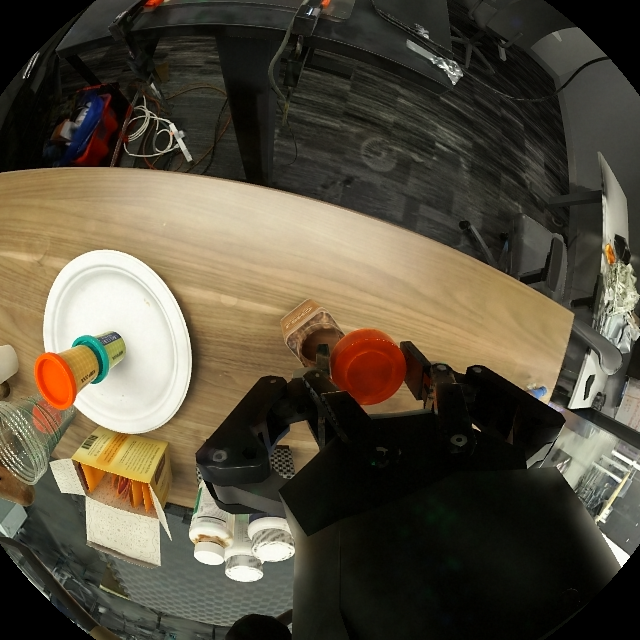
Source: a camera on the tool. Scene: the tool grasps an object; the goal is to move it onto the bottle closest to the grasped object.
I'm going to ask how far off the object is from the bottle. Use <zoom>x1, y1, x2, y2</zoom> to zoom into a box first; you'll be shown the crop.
<zoom>240, 270, 420, 450</zoom>
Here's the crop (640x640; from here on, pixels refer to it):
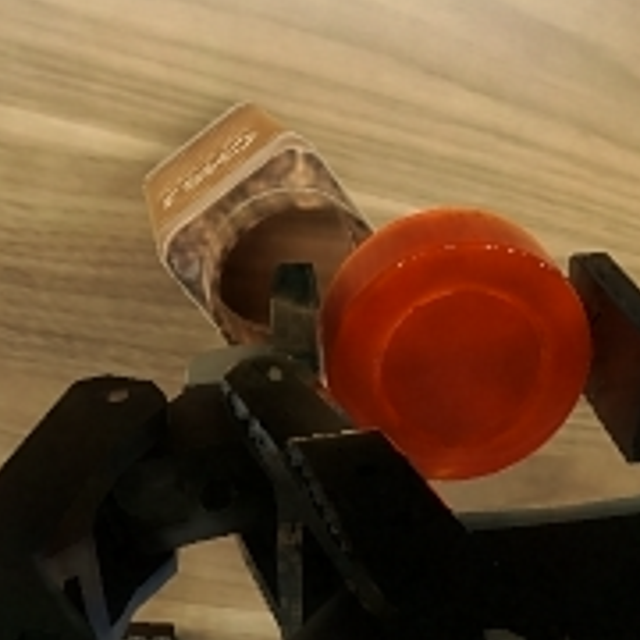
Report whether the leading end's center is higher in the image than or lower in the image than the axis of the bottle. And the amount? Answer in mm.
higher, 2 mm
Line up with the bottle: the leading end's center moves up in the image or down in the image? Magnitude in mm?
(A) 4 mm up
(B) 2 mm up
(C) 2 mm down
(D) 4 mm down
C
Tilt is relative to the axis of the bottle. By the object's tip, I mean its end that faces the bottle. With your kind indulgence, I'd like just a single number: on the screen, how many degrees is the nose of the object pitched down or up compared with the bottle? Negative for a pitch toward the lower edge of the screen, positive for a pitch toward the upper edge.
+5°
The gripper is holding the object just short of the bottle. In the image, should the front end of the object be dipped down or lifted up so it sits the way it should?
down
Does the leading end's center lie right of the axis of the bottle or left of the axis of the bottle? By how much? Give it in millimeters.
right, 19 mm
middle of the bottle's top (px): (302, 290)
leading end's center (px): (445, 328)
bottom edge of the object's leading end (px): (437, 437)
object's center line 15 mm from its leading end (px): (461, 367)
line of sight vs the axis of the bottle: 21 degrees
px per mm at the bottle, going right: 4.9
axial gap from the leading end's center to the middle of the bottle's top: 33 mm
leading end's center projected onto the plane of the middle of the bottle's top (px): (391, 277)
